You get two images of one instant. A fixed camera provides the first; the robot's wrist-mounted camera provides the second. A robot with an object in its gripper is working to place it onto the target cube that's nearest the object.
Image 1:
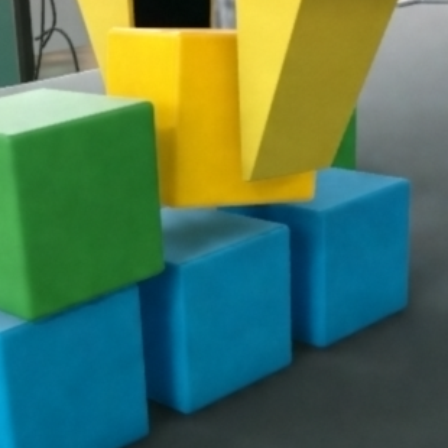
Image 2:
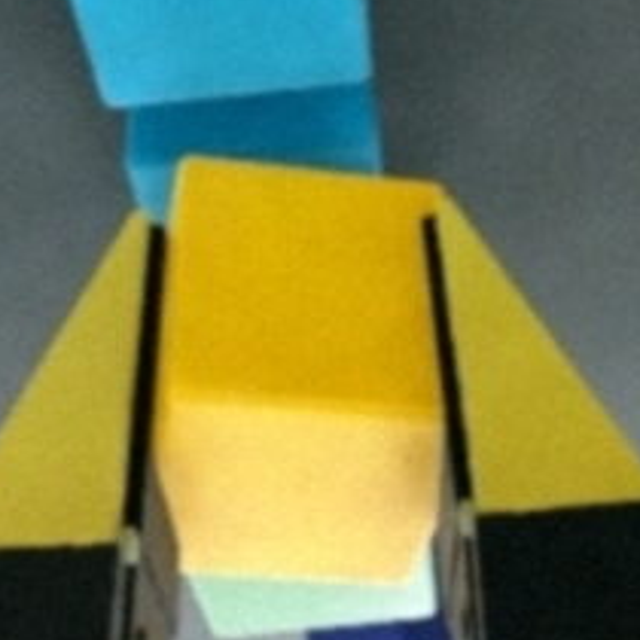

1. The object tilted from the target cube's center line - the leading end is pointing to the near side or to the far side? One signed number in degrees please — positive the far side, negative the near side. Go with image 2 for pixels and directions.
+8

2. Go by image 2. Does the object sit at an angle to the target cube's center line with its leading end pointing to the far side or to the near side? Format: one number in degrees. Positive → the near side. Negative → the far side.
-8

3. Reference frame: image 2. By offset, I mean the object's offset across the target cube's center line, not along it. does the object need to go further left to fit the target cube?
yes

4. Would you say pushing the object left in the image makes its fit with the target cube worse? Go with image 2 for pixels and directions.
No

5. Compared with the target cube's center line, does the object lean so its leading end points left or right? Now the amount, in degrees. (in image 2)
1° right

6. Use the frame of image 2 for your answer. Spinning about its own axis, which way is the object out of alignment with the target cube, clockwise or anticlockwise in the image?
It's out clockwise.

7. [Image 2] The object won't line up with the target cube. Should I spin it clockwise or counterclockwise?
Spin it 17° counterclockwise.

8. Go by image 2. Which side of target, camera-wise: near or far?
Near.

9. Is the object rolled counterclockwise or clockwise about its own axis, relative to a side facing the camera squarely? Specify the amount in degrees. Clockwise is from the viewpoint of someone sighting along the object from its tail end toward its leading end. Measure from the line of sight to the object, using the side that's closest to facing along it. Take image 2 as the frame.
12° clockwise

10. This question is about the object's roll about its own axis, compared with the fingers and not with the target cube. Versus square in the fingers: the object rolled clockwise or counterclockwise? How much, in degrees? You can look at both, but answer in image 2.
16° clockwise
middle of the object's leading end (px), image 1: (205, 192)
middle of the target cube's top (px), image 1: (181, 230)
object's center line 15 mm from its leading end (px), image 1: (209, 112)
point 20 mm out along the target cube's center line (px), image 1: (175, 128)
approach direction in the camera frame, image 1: [0.09, 0.93, 0.37]
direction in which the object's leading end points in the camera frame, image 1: [-0.02, 0.96, 0.29]
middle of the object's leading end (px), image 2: (290, 256)
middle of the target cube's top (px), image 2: (265, 225)
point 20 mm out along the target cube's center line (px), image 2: (271, 377)
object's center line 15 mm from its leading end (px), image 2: (294, 366)
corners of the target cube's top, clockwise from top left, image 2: (122, 164), (379, 137), (391, 278), (166, 301)
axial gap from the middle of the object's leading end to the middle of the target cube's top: 7.3 mm
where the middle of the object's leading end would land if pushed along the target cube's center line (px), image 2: (287, 204)
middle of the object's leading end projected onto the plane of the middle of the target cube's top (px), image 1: (206, 228)
